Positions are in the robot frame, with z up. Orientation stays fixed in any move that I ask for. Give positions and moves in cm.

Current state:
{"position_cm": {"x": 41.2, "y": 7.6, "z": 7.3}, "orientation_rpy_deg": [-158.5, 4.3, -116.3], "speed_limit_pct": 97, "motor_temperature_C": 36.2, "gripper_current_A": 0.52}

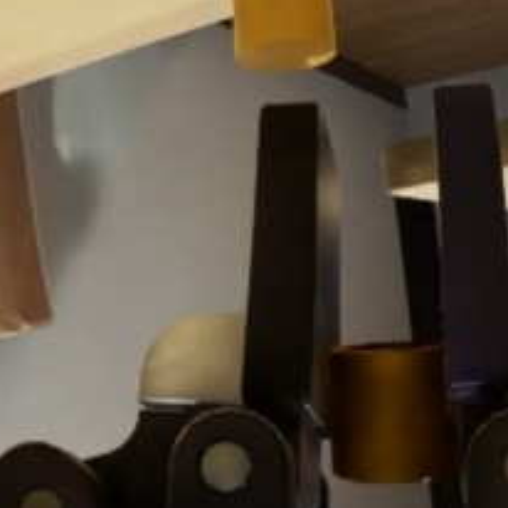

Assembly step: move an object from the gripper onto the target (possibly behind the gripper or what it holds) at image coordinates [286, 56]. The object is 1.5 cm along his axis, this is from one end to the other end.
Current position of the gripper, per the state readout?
{"x": 41.2, "y": 7.6, "z": 7.3}
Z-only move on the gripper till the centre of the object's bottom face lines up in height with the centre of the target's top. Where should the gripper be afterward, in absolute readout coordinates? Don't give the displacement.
{"x": 41.2, "y": 7.6, "z": 3.9}
